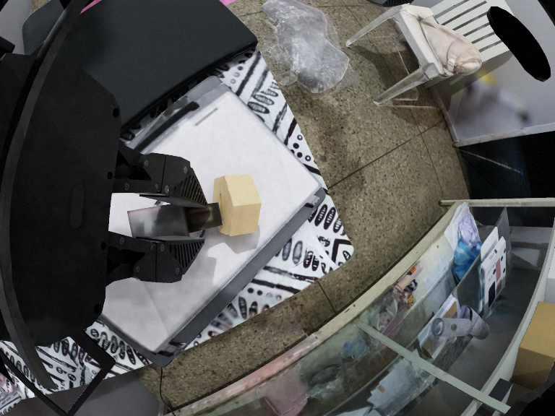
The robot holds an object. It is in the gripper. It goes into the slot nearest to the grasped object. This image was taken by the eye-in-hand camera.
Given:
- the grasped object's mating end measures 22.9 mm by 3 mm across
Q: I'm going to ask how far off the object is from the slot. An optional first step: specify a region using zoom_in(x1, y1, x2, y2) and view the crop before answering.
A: zoom_in(140, 160, 250, 270)
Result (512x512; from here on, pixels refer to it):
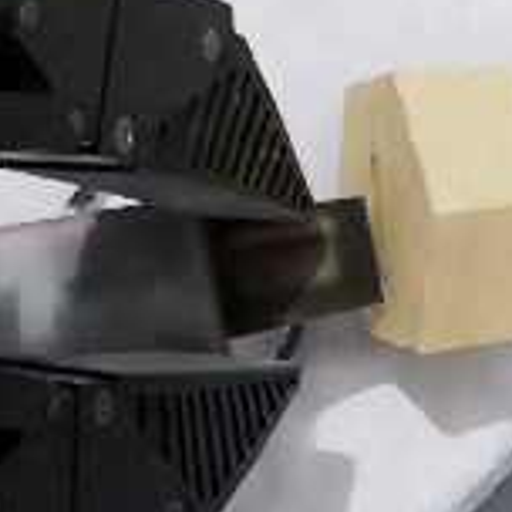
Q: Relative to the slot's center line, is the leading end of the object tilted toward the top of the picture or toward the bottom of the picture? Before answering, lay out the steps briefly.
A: Leading end at [374, 248]
50 mm back along its center line: [140, 294]
If it were straight, that would be at [133, 278]
The difference has a component of 15.9 px toward the bottom of the picture
At about 5.3 px/mm, that's 15.9 / 5.3 = 3.0 mm
Its back end leans asin(3.0 / 50) = 3° that way, so its leading end points toward the top of the picture
=> Up
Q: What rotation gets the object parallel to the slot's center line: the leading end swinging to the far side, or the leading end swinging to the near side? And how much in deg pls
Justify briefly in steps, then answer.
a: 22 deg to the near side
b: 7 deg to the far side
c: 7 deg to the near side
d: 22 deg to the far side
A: If it were straight, the object would be seen about 72° from end-on
It's seen about 65° from end-on
Its back end leans 72 - 65 = 7° to the near side, so its leading end points to the far side
=> c
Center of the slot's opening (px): [378, 212]
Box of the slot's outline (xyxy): [370, 154, 387, 270]
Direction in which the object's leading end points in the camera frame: [0.77, -0.16, 0.62]
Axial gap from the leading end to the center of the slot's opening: 1.4 mm
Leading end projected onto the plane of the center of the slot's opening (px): [380, 247]
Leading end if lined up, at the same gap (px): [372, 212]
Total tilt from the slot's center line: 8 deg
